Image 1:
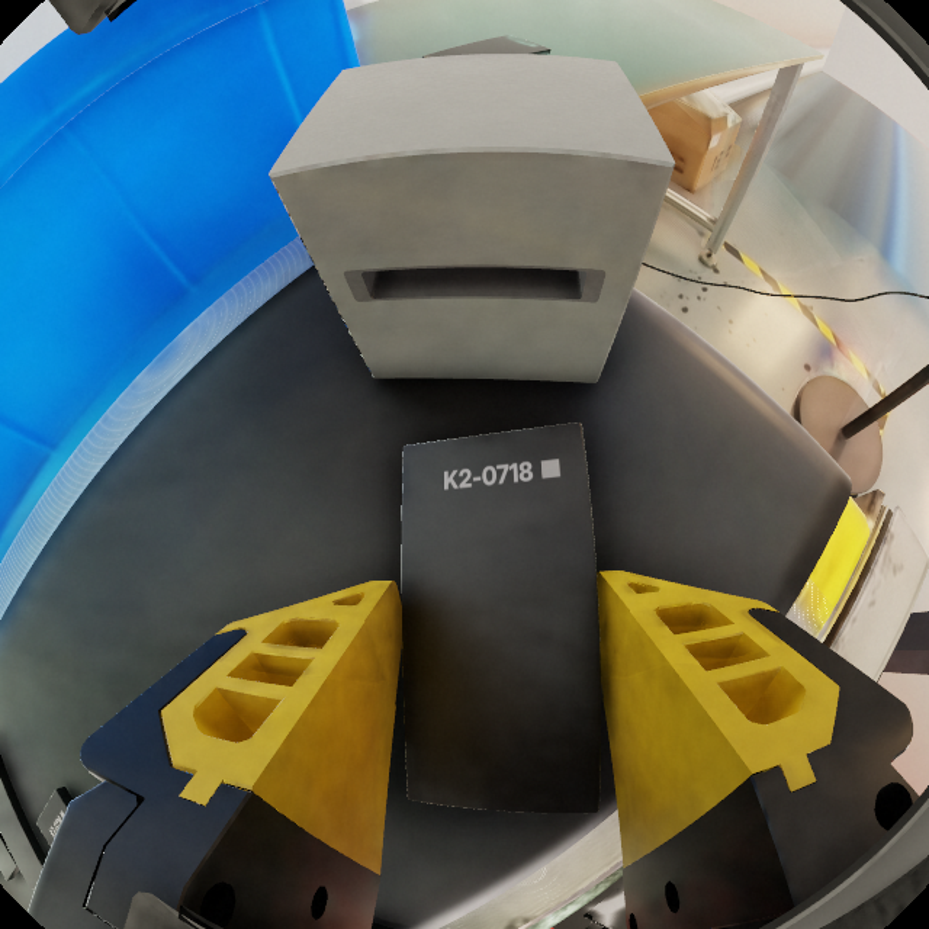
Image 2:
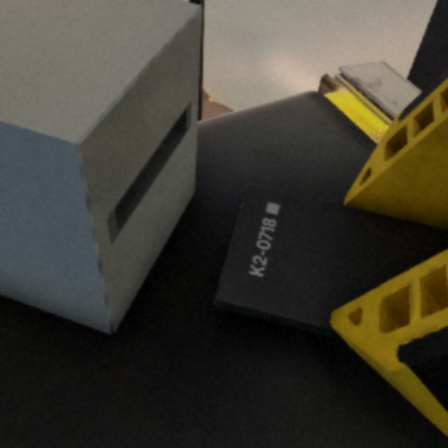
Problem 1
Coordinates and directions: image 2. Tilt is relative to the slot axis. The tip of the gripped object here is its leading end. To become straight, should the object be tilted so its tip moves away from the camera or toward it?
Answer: It should be tilted so its tip moves away from the camera.

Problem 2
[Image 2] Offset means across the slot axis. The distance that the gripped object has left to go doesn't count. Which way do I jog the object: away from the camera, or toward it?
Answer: toward

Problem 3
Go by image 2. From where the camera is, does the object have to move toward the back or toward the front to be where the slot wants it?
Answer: front

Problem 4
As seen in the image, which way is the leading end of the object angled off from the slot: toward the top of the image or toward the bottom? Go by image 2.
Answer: bottom

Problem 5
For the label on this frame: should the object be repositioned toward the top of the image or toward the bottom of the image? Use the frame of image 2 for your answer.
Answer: Top

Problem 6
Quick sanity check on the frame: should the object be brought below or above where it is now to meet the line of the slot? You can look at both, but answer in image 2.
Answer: Above

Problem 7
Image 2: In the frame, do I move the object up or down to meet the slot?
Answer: up
